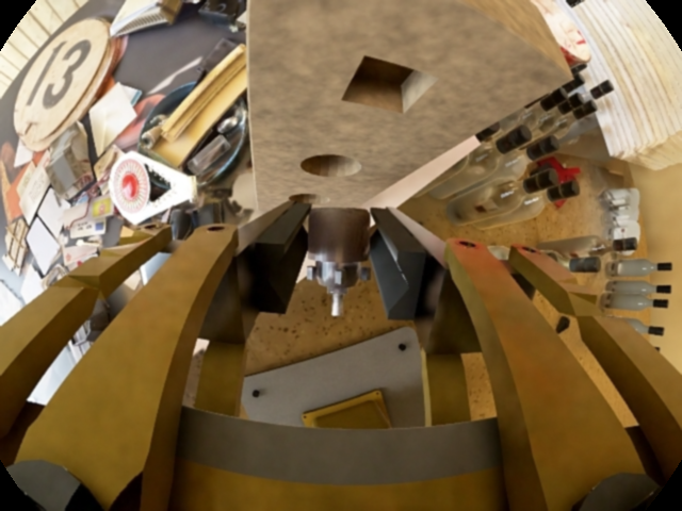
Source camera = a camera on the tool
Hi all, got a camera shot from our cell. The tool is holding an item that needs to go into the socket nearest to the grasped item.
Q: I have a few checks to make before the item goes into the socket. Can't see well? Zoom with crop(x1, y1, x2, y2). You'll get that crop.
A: crop(260, 140, 500, 380)
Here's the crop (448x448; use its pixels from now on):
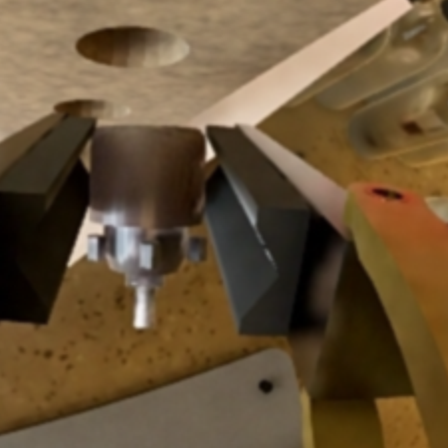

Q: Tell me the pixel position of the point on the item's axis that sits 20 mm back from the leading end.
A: (147, 208)

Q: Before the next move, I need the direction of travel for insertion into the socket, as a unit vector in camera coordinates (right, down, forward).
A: [0.03, -1.00, 0.06]

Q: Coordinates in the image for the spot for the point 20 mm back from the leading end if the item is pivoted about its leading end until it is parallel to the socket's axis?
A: (146, 208)

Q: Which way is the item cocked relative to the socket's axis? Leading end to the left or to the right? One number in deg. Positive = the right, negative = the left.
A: 0

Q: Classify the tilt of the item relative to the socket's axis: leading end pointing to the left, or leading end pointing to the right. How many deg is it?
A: 0°

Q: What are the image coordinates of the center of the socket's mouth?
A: (132, 49)

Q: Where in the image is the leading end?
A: (148, 128)

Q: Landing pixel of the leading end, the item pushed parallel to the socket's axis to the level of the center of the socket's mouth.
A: (151, 49)

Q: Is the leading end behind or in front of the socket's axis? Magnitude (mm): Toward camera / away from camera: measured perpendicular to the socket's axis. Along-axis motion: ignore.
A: 0 mm

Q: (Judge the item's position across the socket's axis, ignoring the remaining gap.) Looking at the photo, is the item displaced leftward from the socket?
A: No

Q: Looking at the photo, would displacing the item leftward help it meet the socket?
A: Yes

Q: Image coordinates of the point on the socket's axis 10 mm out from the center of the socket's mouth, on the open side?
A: (130, 85)

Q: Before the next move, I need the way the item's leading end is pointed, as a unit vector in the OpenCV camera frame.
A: [0.02, -0.99, -0.10]

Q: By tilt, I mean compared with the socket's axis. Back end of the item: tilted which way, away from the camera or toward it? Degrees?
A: Away from the camera, 9°

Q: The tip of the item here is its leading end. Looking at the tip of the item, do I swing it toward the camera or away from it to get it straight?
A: Away

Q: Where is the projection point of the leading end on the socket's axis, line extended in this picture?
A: (129, 128)
